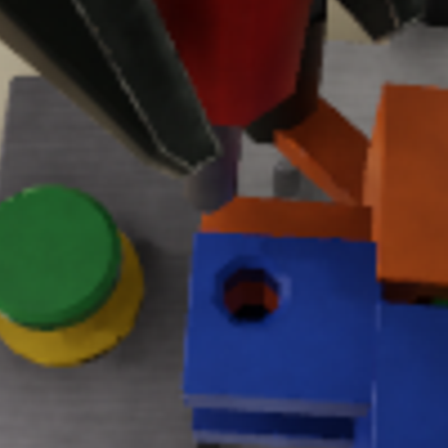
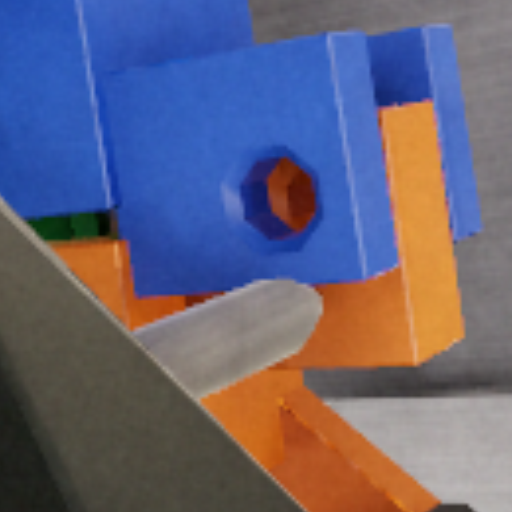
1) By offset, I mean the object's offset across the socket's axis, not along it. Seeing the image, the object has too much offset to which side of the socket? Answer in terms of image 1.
The left
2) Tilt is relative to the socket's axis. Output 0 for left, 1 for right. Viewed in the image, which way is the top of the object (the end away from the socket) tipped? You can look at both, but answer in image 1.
1
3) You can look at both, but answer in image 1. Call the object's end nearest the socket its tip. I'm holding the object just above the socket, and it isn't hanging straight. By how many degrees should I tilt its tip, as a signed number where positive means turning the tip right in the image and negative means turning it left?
4°
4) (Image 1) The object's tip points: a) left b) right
a
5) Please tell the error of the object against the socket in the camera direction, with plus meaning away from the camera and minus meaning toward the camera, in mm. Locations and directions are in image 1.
+9.0 mm
